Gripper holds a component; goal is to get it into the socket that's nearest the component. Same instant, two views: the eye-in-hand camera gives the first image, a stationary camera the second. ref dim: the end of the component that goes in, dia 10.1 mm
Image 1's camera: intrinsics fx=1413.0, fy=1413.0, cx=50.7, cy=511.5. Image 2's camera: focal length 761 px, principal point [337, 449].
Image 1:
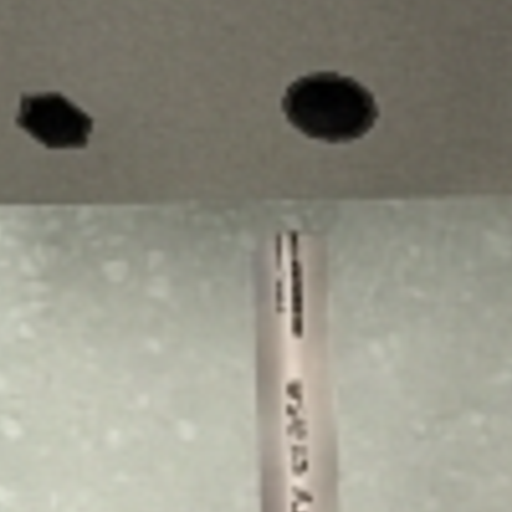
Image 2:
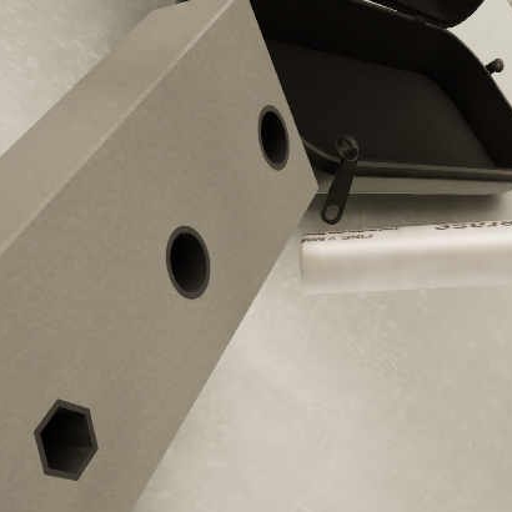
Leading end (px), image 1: [289, 249]
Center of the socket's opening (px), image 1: [329, 108]
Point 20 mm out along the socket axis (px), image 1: [299, 217]
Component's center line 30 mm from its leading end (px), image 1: [298, 452]
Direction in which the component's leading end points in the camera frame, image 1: [0.02, -0.93, 0.36]
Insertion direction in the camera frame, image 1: [0.28, -0.86, 0.42]
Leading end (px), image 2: [304, 264]
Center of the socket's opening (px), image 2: [189, 262]
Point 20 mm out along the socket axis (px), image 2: [282, 254]
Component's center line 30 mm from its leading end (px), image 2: [483, 253]
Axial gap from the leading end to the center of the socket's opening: 24 mm
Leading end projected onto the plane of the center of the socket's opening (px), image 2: [190, 273]
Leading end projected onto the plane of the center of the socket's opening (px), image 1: [325, 116]
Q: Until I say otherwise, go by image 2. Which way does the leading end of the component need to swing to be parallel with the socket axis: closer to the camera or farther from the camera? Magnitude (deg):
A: Farther, 15.8°
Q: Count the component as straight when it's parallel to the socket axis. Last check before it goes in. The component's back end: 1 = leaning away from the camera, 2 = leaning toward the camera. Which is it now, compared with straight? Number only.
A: 1
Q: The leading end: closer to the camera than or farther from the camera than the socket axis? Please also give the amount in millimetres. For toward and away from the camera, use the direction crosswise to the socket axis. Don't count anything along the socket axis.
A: 0 mm
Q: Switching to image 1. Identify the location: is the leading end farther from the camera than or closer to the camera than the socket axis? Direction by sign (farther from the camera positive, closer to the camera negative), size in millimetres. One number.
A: +2
